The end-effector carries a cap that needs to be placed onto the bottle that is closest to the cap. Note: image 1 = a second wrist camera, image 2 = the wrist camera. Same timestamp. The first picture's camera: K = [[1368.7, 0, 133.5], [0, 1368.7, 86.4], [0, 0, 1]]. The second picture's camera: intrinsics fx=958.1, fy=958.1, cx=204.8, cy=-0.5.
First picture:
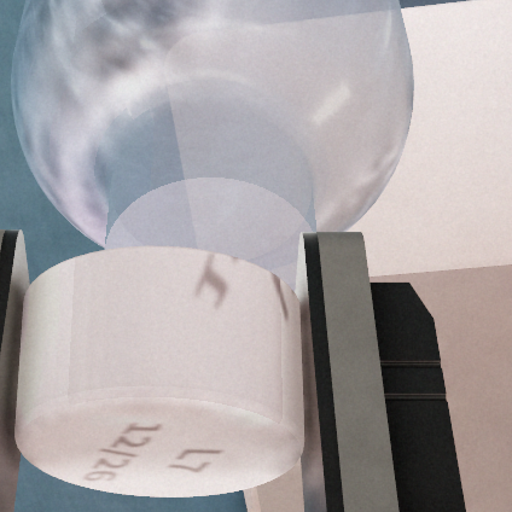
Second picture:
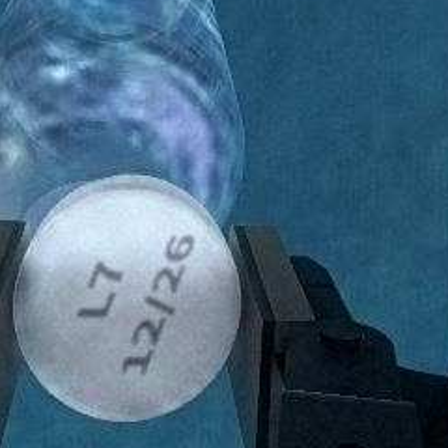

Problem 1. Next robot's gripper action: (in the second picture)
Swing the cap's rear end 22° to the far side, pivoting on its leading end. Move the cap 6 mm left. Then slide it straight on.
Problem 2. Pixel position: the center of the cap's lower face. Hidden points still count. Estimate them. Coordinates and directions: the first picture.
[161, 309]
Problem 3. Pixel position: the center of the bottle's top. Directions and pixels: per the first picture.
[210, 262]
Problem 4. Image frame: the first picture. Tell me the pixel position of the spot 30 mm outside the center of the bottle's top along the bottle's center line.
[208, 456]
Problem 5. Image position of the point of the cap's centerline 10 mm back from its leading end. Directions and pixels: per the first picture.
[159, 391]
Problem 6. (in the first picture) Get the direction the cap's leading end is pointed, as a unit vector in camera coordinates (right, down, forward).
[0.04, -0.82, 0.57]
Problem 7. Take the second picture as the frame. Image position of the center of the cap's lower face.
[128, 279]
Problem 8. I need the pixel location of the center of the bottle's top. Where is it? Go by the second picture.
[93, 253]
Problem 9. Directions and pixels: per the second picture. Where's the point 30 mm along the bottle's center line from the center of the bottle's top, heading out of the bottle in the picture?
[85, 370]
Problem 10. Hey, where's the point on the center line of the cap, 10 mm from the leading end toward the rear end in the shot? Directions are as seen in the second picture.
[128, 291]
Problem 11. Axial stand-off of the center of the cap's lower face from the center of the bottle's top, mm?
8 mm
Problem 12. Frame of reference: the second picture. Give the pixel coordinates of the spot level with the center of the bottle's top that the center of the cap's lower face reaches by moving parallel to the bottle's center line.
[128, 252]
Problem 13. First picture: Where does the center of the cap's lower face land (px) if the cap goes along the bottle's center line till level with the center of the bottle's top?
[164, 263]
